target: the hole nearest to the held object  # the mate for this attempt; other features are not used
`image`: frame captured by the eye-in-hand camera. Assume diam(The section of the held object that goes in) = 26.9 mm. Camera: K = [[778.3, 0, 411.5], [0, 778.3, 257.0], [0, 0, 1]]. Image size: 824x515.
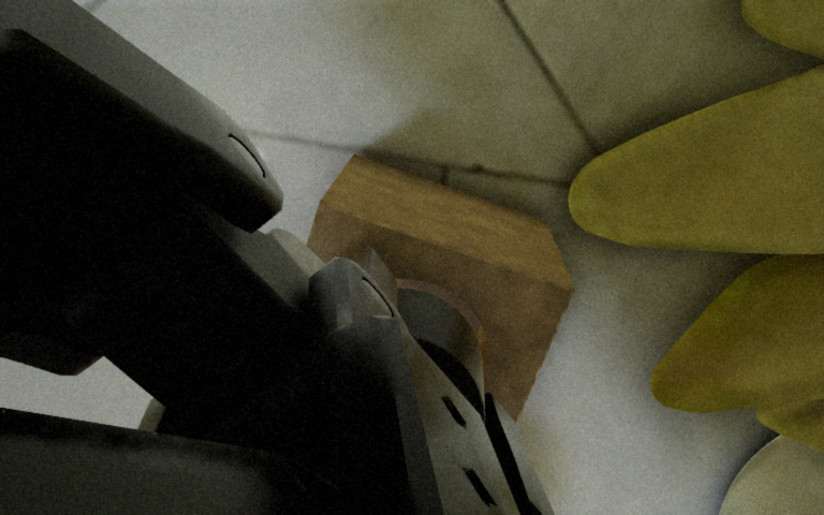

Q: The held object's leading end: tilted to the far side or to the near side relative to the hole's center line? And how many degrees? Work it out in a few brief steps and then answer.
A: Leading end at [402, 363]
10 mm back along its center line: [398, 386]
If it were straight, that would be at [397, 391]
The difference has a component of 4.2 px to the near side
At about 5.76 px/mm, that's 4.2 / 5.76 = 0.7 mm
Its back end leans asin(0.7 / 10) = 4° that way, so its leading end points to the far side
Answer: Far side, 4 deg
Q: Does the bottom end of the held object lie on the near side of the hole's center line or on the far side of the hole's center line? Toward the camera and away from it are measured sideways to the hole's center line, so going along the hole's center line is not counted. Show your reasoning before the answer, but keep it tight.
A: Leading end at [402, 363], hole at [404, 358]
Gap along the axis ≈ 16.2 mm
Pushed straight in, it lands at [407, 326]
Its miss has a component of 32.0 px to the near side
Scale that way ≈ 4.84 px/mm
Offset = 32.0 / 4.84 = 6.6 mm
Answer: Near side
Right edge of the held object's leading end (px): [481, 375]
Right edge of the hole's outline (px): [488, 371]
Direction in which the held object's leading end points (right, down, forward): [0.05, -0.23, 0.97]
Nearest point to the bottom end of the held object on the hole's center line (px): [398, 398]
